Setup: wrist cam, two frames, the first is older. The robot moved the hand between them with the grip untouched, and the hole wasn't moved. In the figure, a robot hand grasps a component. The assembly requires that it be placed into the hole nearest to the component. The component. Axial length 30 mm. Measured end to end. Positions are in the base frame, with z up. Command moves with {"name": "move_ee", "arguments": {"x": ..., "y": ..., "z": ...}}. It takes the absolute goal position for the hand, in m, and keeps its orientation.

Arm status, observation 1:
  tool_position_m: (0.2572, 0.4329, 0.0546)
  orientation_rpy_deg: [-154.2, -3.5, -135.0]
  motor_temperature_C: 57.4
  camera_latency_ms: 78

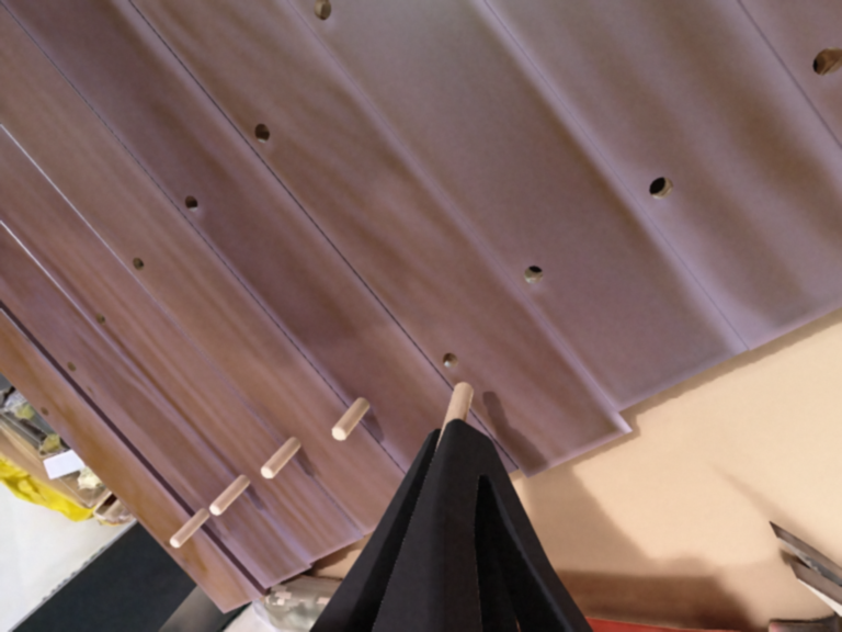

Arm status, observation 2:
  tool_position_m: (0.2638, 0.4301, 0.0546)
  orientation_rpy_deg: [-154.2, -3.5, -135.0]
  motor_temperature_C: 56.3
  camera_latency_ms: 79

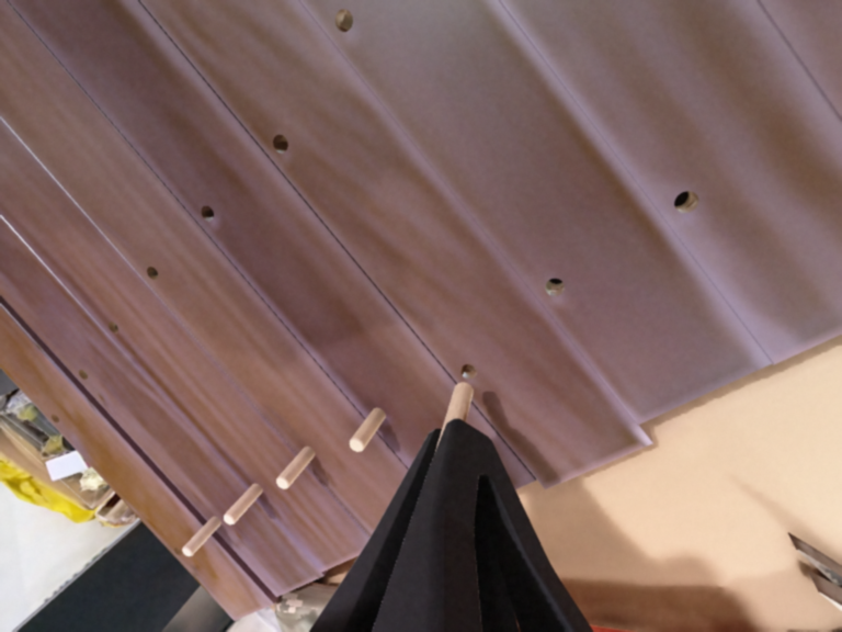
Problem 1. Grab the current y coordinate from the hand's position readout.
0.4301

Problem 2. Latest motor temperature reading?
56.3 C

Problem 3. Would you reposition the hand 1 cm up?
{"name": "move_ee", "arguments": {"x": 0.2638, "y": 0.4301, "z": 0.0646}}

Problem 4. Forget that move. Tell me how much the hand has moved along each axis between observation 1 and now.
(0.0066, -0.0028, 0.0000)
